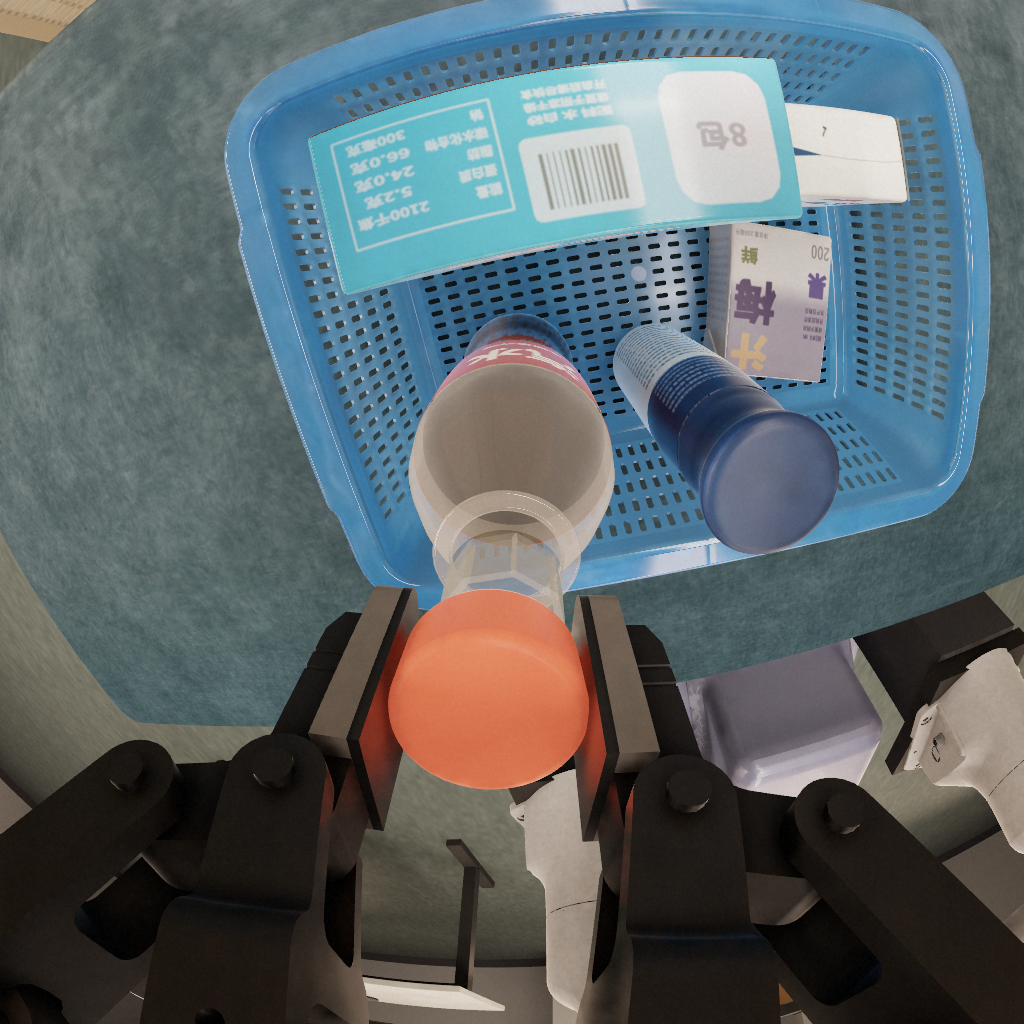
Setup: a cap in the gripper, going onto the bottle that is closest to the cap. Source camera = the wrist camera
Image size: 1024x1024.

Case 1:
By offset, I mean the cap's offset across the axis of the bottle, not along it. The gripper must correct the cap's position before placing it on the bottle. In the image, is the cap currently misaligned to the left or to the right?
To the left

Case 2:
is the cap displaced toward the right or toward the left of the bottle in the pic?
toward the left

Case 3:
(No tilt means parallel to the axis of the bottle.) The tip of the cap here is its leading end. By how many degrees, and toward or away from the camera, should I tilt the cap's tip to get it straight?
14 degrees, toward the camera.

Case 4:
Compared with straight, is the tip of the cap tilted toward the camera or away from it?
The tip is tilted 14° away from the camera.

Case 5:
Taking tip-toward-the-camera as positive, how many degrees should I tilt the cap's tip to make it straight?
14 degrees
